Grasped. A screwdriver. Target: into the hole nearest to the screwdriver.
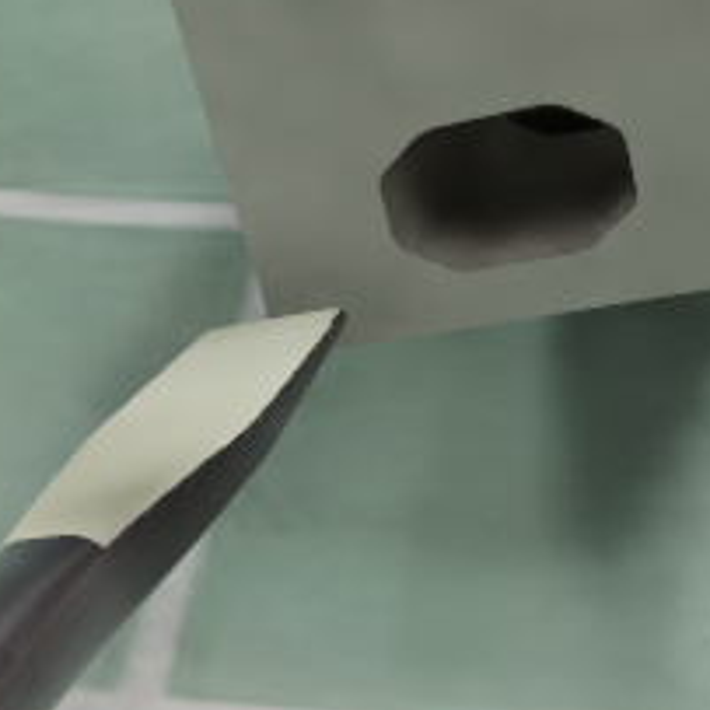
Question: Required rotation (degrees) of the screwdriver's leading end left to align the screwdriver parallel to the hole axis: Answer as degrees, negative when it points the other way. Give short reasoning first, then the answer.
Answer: Leading end at (275, 327)
20 mm back along its center line: (119, 517)
If it were straight, that would be at (125, 510)
The difference has a component of 5.9 px left
At about 21.85 px/mm, that's 5.9 / 21.85 = 0.3 mm
Its rear end leans asin(0.3 / 20) = 1° that way, so its leading end points right
Answer: 1
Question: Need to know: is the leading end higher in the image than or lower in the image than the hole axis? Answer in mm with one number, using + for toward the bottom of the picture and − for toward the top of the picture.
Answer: 5.1
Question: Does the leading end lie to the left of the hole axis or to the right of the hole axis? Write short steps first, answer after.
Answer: Leading end at (275, 327), hole at (504, 190)
Gap along the axis ≈ 10.3 mm
Pushed straight in, it lands at (335, 253)
Its miss has a component of 161.8 px left
Scale that way ≈ 18.43 px/mm
Offset = 161.8 / 18.43 = 8.8 mm
Answer: left
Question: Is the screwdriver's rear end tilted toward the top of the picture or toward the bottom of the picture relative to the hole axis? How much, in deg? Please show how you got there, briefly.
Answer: Leading end at (275, 327)
20 mm back along its center line: (119, 517)
If it were straight, that would be at (125, 510)
The difference has a component of 8.4 px toward the bottom of the picture
At about 19.8 px/mm, that's 8.4 / 19.8 = 0.4 mm
Its rear end leans asin(0.4 / 20) = 1° that way, so its leading end points toward the top of the picture
Answer: 1 degree down
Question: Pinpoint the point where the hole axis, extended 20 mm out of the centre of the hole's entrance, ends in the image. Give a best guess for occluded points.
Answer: (398, 345)
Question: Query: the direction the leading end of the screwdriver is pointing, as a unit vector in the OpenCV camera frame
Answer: [0.42, -0.50, 0.75]
